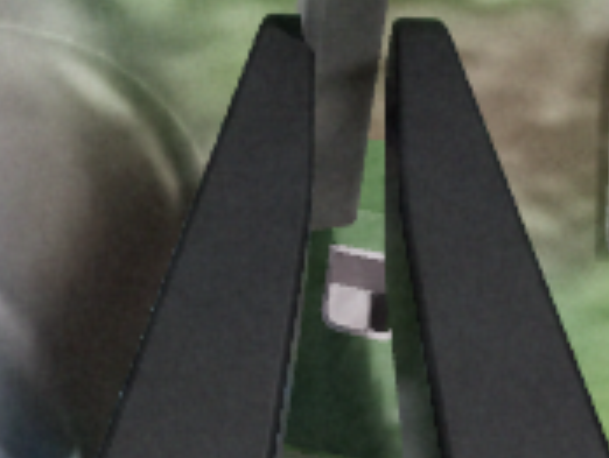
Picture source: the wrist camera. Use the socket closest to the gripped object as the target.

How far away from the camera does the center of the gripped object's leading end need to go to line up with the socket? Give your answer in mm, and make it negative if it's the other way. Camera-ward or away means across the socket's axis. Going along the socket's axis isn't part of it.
-4
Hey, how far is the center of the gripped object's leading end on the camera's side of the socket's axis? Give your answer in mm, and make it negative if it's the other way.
-4
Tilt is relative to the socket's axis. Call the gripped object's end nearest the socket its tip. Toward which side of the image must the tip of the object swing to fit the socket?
Left
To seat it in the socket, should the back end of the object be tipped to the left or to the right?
right
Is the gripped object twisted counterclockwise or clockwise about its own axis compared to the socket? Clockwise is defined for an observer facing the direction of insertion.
Counterclockwise
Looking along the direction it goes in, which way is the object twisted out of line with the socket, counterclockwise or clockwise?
It's twisted 15° counterclockwise out of line.
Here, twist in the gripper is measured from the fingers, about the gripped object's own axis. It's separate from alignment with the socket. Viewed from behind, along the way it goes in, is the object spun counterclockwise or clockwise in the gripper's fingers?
counterclockwise
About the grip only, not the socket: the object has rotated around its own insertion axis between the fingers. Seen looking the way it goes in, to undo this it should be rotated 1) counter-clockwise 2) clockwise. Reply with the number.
2
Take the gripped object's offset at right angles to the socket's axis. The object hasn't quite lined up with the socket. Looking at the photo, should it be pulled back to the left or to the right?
It should be pulled back to the right.
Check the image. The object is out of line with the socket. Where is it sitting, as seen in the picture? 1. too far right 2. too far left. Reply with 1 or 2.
2
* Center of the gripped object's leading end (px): [324, 199]
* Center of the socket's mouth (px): [364, 292]
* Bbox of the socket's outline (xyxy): [325, 250, 402, 335]
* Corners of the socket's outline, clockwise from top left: [335, 250], [402, 263], [394, 335], [325, 322]
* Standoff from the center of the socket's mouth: 8 mm
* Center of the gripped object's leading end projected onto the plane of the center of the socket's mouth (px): [317, 226]
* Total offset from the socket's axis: 8 mm
